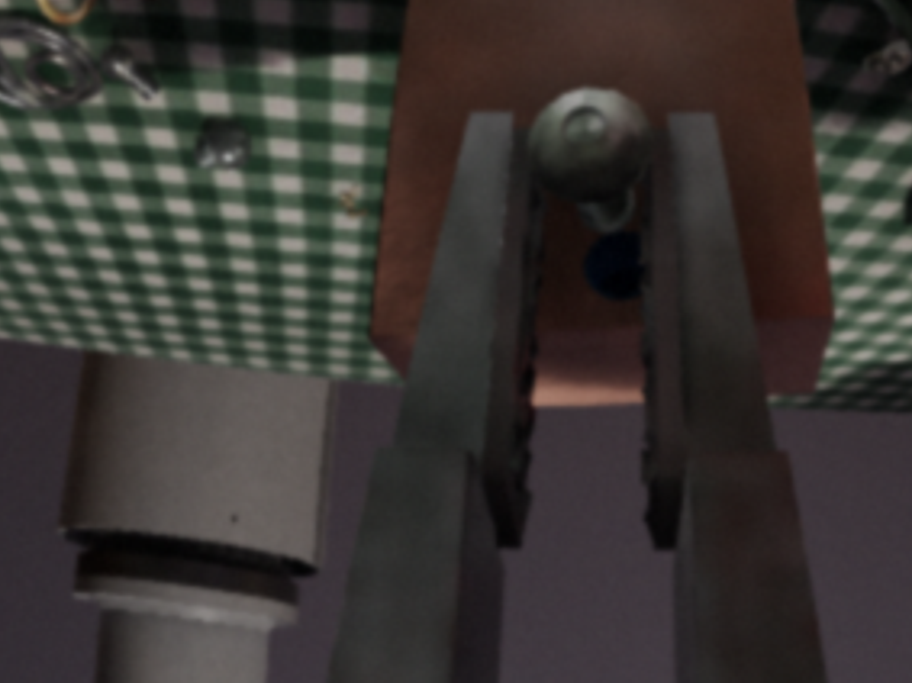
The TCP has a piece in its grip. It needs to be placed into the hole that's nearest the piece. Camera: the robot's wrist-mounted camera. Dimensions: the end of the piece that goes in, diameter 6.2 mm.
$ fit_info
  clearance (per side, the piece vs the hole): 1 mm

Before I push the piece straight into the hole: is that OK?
Yes. It's lined up and straight, so slide it straight in.
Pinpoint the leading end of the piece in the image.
(607, 207)
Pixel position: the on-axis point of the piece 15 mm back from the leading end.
(585, 129)
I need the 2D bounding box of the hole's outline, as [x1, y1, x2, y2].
[588, 234, 656, 296]
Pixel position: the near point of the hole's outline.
(629, 295)
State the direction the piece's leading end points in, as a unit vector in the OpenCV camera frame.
[0.13, 0.49, 0.86]
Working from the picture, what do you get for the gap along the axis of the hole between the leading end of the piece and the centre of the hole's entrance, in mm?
15 mm
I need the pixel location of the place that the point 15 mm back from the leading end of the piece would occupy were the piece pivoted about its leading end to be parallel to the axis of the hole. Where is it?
(590, 131)
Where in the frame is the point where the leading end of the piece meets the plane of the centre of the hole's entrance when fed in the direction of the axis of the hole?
(620, 266)
